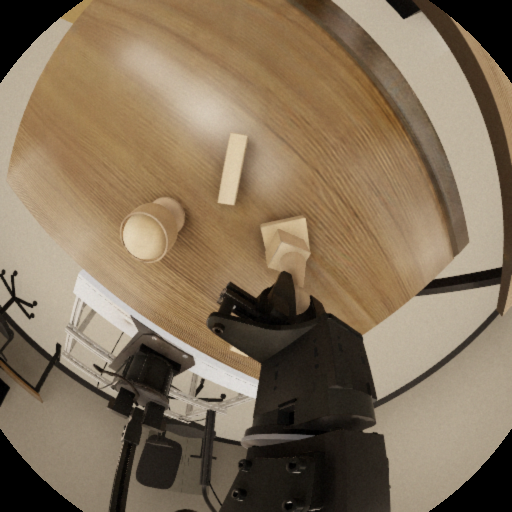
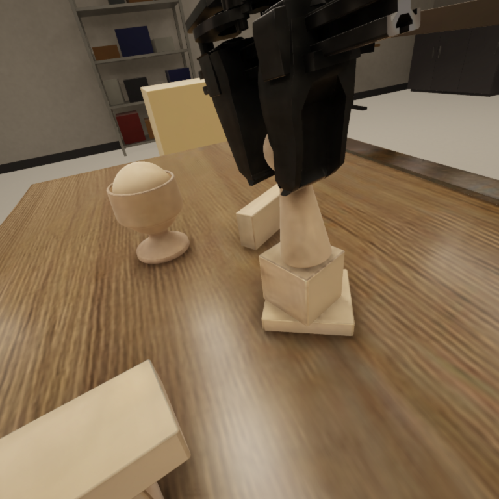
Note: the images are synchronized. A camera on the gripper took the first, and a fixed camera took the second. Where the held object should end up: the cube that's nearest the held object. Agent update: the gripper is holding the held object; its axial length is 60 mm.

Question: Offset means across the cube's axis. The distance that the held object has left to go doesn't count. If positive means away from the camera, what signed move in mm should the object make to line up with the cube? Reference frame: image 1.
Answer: -2.8 mm

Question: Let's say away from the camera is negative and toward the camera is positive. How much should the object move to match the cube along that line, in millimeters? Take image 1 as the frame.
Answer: +2.8 mm

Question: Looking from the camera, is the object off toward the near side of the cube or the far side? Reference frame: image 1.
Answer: Far side

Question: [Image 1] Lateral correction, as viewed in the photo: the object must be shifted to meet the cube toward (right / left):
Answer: Left

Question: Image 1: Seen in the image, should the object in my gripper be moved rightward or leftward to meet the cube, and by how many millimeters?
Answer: Leftward, 2.1 mm

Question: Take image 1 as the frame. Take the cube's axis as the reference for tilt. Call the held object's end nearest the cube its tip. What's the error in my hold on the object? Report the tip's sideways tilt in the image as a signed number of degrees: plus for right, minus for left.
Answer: 6°

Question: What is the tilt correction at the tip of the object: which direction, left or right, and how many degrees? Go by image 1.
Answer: Left, 6°

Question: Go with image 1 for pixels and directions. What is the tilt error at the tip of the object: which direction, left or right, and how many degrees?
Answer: Right, 6°
